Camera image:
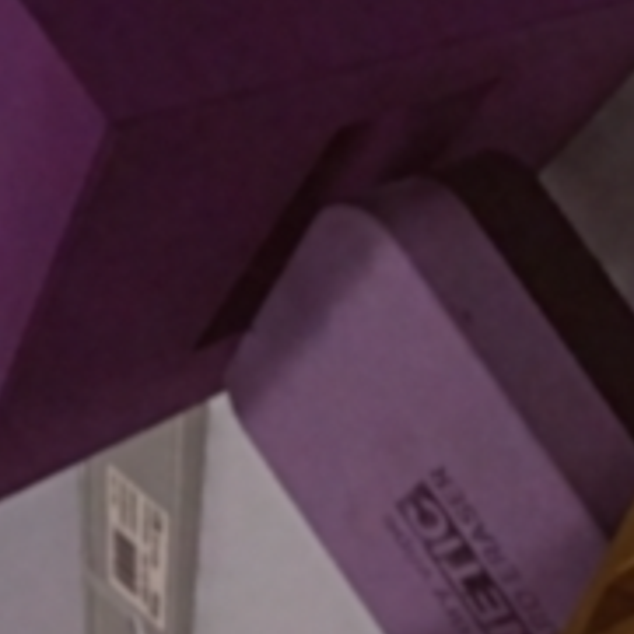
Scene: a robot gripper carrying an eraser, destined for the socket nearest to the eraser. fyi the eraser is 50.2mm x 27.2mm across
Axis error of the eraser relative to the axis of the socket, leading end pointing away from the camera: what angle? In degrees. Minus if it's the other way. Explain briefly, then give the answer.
If it were straight, the eraser would be seen about 75° from end-on
It's seen about 72° from end-on
Its back end leans 75 - 72 = 3° toward the camera, so its leading end points away from the camera
So: 3
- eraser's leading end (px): [342, 257]
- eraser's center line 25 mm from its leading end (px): [448, 407]
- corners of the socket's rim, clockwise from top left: [339, 125], [502, 76], [332, 290], [188, 354]
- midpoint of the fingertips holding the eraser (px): [565, 556]
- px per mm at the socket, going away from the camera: 2.2
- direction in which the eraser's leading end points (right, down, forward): [-0.58, -0.81, 0.06]
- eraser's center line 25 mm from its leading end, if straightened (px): [450, 407]
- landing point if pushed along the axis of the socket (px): [327, 237]
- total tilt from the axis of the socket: 4°
